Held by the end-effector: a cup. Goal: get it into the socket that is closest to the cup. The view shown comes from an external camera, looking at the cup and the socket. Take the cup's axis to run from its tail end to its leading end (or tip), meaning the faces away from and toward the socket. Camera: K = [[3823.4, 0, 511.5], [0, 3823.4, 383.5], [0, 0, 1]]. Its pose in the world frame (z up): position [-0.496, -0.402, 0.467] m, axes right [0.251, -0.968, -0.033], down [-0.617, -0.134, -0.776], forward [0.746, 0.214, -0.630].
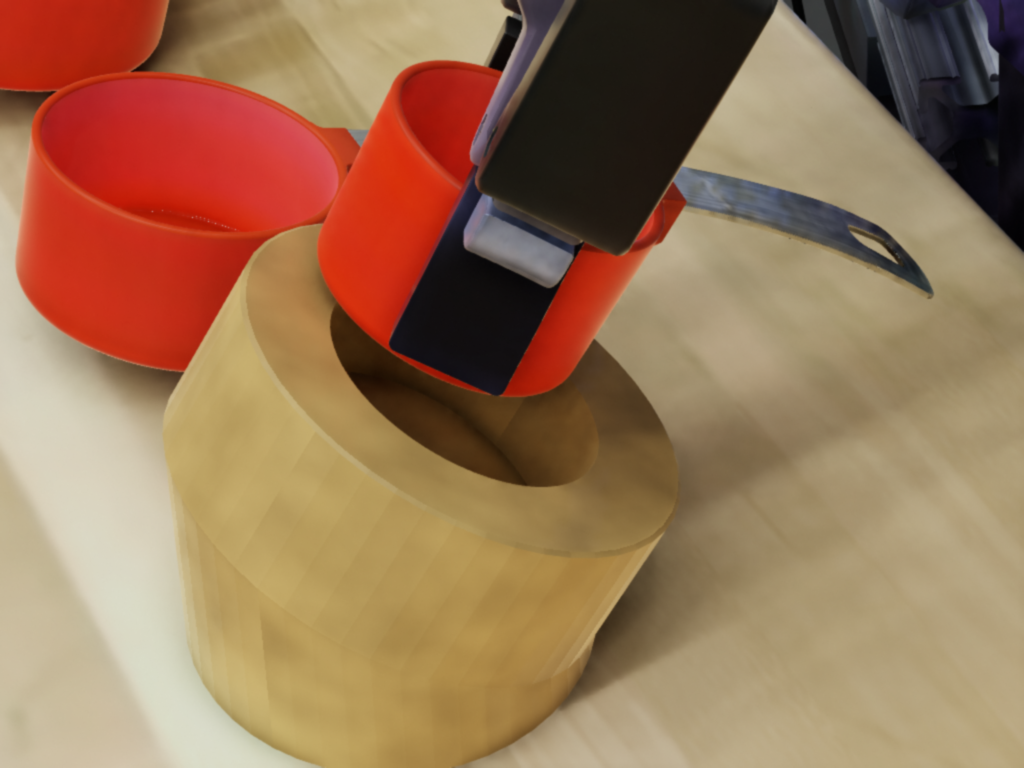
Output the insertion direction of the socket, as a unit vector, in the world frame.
[-0.21, 0.46, -0.86]

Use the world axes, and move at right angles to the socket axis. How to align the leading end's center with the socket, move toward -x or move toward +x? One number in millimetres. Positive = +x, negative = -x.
-14

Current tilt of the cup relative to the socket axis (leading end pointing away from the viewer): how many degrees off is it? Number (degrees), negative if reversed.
-1

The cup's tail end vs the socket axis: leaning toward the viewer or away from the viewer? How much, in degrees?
1 degree away

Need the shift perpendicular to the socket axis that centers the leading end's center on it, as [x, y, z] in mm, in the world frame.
[-13.8, -9.4, -1.6]

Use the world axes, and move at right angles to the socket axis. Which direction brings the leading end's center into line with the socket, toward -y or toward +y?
-y

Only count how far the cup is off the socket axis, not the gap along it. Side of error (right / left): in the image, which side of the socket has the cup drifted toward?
Left

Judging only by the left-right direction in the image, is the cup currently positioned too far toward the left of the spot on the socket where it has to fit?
Yes

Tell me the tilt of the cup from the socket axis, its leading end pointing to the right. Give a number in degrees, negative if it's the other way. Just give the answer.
1

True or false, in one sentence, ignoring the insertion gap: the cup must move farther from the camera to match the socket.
False, it must not move farther from the camera.

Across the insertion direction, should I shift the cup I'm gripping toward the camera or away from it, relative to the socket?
I should shift it toward the camera.
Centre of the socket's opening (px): (465, 382)
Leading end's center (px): (440, 310)
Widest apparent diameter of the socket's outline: 303 px
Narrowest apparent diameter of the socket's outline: 147 px
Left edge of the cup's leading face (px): (319, 239)
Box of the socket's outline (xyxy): [330, 282, 598, 487]
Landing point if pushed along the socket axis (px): (434, 320)
